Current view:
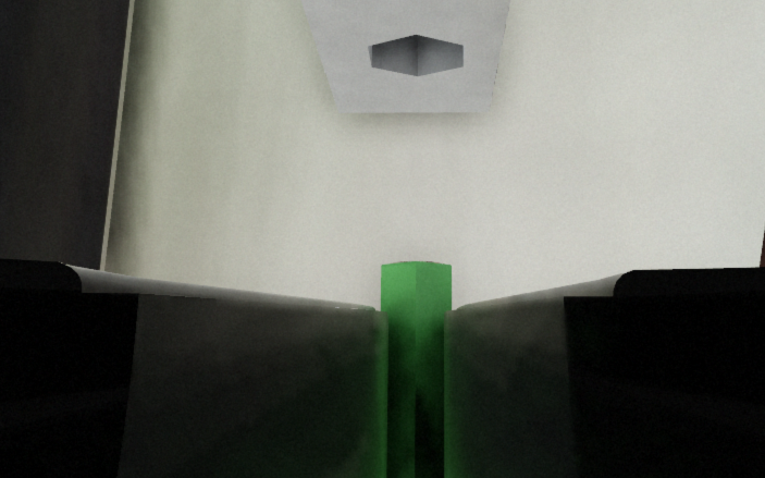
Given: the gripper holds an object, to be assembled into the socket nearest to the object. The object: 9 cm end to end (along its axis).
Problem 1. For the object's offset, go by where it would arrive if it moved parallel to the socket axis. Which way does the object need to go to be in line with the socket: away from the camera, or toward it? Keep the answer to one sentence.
It needs to go away from the camera.
